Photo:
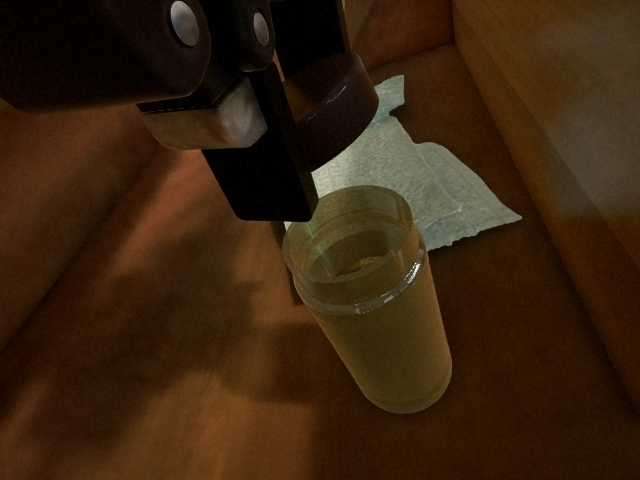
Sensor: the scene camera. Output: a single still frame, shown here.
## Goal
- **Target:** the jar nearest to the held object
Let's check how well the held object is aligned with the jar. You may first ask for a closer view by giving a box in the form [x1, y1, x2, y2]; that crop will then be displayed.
[170, 60, 490, 380]
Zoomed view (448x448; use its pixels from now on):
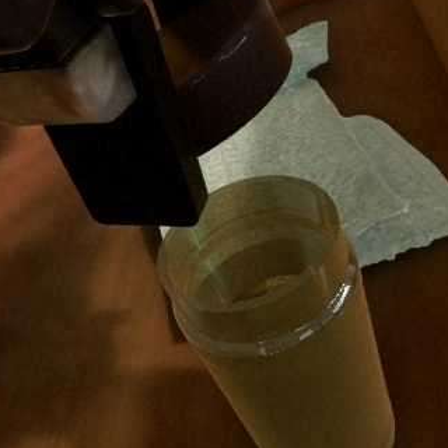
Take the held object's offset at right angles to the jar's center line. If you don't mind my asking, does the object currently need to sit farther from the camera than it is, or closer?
closer
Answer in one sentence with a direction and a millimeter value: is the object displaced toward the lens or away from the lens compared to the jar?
It is displaced 19.5 mm away from the lens.
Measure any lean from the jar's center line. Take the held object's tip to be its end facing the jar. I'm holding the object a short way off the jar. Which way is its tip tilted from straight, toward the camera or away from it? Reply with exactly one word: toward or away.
toward
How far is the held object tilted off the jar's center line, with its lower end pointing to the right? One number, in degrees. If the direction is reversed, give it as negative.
+10
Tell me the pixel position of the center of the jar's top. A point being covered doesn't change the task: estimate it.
(243, 235)
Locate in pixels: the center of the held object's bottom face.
(194, 107)
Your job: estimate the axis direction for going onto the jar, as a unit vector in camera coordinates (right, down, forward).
[0.33, 0.68, 0.65]
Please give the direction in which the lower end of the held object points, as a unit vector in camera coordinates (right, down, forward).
[0.50, 0.66, 0.56]
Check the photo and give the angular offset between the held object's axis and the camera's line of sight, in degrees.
70°
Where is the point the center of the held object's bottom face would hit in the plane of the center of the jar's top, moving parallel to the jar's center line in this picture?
(225, 184)
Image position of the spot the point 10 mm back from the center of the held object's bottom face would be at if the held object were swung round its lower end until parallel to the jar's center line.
(176, 62)
